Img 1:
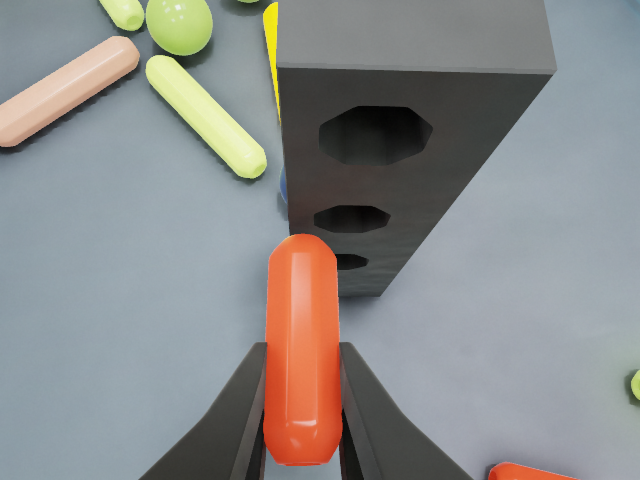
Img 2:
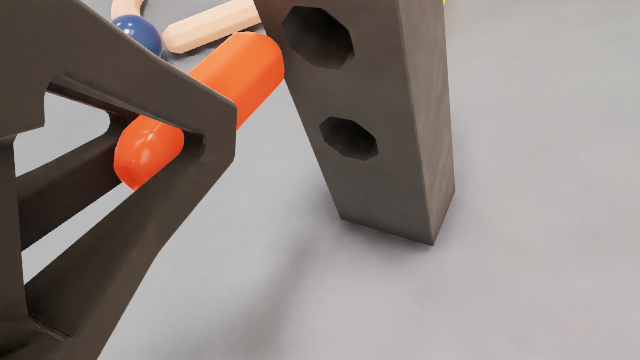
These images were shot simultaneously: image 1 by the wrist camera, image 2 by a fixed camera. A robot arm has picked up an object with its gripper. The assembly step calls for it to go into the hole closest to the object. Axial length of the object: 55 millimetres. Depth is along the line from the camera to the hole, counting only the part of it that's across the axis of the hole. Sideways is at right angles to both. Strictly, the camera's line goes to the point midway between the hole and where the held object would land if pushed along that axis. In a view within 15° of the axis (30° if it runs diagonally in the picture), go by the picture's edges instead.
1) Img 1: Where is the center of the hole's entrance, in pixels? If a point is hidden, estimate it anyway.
(351, 220)

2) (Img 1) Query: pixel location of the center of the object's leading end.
(302, 243)

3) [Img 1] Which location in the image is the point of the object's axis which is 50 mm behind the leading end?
(302, 441)

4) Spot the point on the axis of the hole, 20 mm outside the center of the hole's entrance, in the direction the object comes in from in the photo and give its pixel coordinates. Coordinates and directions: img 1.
(352, 290)

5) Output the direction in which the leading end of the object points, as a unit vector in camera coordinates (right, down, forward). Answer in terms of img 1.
[-0.02, -0.87, 0.50]

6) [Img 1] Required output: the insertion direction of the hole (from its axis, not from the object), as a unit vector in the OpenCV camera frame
[0.00, -0.95, 0.32]

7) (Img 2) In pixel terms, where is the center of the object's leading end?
(265, 51)

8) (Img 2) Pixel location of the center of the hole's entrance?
(317, 39)

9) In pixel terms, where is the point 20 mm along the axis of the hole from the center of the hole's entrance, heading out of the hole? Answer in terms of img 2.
(283, 90)

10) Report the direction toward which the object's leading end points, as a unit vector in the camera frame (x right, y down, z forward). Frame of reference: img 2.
[0.46, -0.66, 0.60]

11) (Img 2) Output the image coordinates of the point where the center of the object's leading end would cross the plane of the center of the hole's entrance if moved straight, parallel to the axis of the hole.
(277, 35)

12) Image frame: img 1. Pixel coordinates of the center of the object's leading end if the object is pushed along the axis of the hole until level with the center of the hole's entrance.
(303, 220)

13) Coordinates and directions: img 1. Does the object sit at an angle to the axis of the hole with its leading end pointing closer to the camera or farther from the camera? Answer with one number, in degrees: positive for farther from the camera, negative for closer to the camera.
11

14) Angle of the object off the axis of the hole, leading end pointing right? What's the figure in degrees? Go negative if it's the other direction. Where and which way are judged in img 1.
-1

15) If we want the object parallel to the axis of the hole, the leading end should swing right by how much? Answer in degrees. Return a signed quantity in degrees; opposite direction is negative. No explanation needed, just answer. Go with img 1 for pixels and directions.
1

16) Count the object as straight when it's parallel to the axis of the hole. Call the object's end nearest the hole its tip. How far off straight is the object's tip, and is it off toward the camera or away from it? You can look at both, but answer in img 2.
9°, away from the camera

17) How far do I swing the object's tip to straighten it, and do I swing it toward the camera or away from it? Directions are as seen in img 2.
9°, toward the camera

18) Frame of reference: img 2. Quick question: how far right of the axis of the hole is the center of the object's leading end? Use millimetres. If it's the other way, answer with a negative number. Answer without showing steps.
-10

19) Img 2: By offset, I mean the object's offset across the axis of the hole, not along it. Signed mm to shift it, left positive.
-10 mm
